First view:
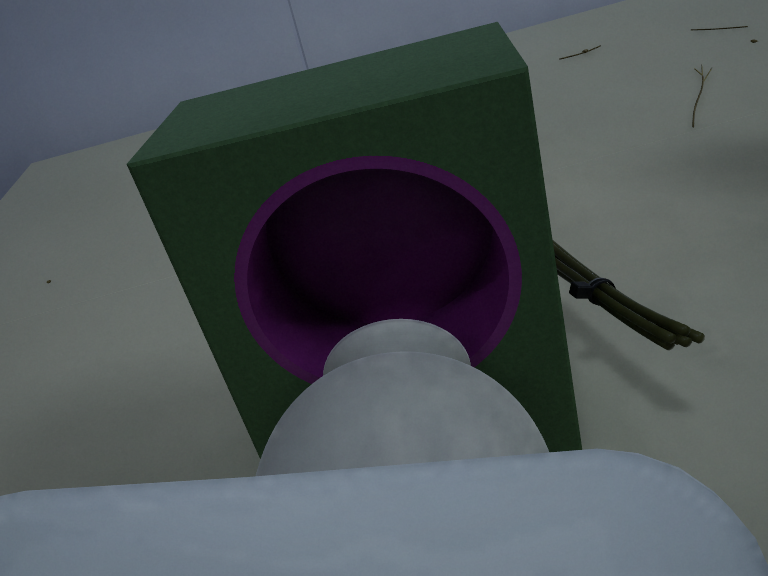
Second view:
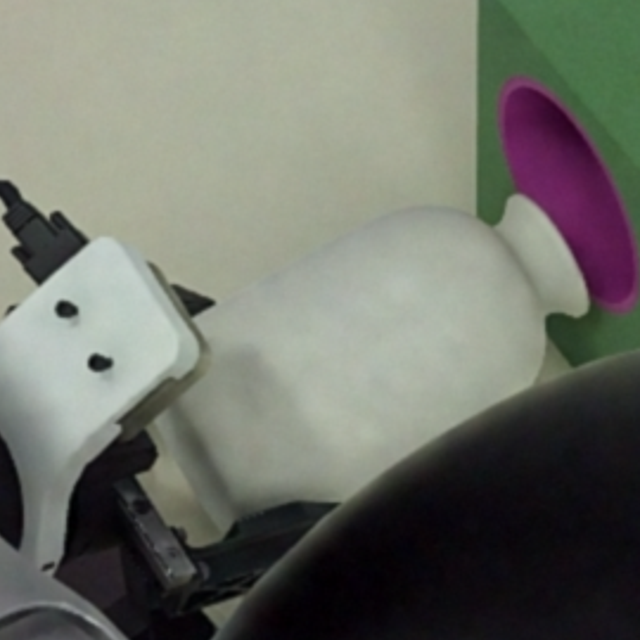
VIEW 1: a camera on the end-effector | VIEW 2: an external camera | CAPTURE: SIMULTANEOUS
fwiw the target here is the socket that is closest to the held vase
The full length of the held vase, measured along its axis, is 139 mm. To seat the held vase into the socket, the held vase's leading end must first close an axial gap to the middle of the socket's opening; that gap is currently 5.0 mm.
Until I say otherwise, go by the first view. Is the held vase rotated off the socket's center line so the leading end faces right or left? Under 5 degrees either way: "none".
none
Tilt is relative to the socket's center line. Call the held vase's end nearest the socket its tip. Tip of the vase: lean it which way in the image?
Right
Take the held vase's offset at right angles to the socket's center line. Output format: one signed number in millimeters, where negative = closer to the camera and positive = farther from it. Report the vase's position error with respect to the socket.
28.2
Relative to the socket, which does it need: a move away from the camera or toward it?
toward
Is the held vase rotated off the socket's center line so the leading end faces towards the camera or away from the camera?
Towards
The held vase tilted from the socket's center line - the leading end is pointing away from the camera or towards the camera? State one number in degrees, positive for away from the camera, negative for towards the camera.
-5
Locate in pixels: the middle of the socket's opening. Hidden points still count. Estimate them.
(377, 289)
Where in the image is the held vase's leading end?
(397, 375)
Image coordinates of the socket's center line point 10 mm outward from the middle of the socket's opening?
(377, 307)
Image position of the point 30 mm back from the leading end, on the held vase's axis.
(401, 450)
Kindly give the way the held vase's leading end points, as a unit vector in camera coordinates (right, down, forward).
[-0.03, -0.59, 0.81]
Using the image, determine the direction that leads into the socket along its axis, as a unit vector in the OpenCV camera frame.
[0.01, -0.51, 0.86]
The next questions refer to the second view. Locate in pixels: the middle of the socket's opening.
(567, 195)
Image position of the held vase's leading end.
(550, 253)
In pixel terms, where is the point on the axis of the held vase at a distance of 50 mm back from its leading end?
(422, 326)
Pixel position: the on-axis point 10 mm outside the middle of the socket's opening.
(541, 208)
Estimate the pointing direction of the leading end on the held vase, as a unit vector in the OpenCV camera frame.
[0.86, -0.47, 0.19]
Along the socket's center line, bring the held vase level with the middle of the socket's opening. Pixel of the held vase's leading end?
(563, 247)
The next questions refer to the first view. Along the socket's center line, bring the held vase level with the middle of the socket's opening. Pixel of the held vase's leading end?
(397, 365)
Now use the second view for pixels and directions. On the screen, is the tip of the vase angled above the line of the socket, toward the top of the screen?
Yes
